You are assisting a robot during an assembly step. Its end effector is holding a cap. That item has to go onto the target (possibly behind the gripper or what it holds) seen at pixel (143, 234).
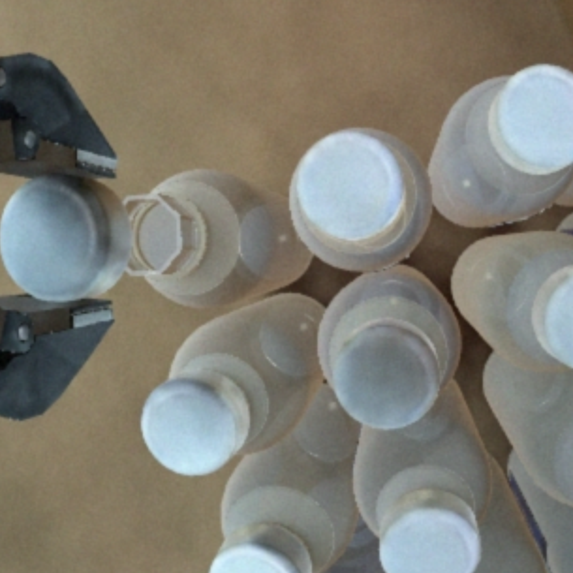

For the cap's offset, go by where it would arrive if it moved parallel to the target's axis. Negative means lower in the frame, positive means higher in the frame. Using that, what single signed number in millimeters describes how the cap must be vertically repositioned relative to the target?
+1.7 mm
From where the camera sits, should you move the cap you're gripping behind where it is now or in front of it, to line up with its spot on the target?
In front
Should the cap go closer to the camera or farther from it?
Closer
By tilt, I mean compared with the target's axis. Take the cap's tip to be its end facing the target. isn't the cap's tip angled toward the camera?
no
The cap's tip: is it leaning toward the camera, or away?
away
